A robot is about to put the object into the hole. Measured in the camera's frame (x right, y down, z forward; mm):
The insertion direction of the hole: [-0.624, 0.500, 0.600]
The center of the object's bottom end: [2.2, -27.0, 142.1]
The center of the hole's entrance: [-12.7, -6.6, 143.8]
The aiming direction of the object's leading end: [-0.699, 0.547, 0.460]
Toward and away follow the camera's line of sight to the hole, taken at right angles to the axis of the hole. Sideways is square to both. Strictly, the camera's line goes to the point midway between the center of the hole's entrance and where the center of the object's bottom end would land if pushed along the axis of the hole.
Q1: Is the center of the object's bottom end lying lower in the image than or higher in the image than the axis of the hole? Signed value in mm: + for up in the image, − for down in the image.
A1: 4.8
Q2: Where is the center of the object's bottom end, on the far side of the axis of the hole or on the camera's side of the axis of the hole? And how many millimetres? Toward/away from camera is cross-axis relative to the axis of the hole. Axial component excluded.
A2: 14.1 mm to the far side
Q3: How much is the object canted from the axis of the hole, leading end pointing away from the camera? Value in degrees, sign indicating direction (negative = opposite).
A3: -9
